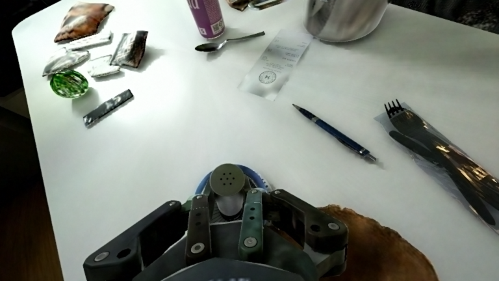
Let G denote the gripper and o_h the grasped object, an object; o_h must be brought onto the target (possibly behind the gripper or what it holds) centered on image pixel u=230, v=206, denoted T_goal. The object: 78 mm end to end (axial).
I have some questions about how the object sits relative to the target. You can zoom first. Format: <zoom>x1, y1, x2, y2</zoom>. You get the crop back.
<zoom>150, 150, 250, 250</zoom>
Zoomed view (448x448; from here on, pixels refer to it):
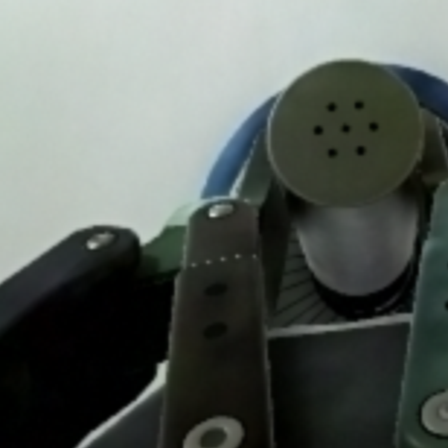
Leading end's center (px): x=359, y=235
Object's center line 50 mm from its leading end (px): x=351, y=176
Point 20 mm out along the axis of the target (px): x=341, y=247
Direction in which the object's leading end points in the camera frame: [-0.06, 0.57, 0.82]

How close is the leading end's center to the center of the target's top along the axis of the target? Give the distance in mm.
Hard to tell at this size: probably 0 to 18 mm. A closer look would help.
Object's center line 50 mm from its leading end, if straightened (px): x=304, y=206
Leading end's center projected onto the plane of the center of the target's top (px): x=363, y=237

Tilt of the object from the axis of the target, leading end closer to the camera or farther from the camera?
Farther

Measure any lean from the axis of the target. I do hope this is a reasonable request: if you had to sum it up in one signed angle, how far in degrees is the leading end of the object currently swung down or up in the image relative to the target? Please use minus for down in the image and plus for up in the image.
-12°

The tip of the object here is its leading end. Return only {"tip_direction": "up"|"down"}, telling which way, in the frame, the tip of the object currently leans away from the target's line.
{"tip_direction": "down"}
